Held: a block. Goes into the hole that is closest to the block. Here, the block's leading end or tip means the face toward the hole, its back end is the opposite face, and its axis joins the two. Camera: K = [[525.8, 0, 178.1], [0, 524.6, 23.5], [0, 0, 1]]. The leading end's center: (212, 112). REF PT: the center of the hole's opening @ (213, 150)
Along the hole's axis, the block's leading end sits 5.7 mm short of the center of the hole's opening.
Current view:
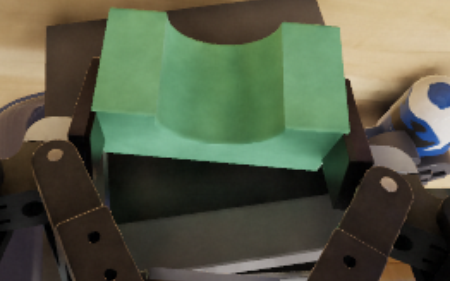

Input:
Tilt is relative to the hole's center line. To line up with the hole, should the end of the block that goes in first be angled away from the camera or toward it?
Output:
toward
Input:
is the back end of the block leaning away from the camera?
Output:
no
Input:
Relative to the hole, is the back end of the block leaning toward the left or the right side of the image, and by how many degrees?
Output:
Toward the right side, 4 degrees
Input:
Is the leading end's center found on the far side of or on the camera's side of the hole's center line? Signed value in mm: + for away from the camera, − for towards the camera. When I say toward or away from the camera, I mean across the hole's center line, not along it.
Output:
12.0
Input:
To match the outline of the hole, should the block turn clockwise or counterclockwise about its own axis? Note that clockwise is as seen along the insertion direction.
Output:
Counterclockwise
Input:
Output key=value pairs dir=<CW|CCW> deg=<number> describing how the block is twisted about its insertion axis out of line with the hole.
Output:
dir=CW deg=12
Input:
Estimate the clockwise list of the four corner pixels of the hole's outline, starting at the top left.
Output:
(100, 111), (306, 84), (338, 192), (106, 226)
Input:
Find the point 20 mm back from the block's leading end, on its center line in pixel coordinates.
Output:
(217, 88)
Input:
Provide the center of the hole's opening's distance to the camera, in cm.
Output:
19.2 cm
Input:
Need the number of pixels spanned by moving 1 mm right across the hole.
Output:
2.8
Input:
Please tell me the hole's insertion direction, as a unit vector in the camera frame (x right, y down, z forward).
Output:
[0.04, 0.56, 0.83]
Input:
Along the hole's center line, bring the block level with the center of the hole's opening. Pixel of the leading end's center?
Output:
(212, 118)
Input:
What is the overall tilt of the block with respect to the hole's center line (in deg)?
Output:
4
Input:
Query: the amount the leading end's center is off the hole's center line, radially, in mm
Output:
12.0
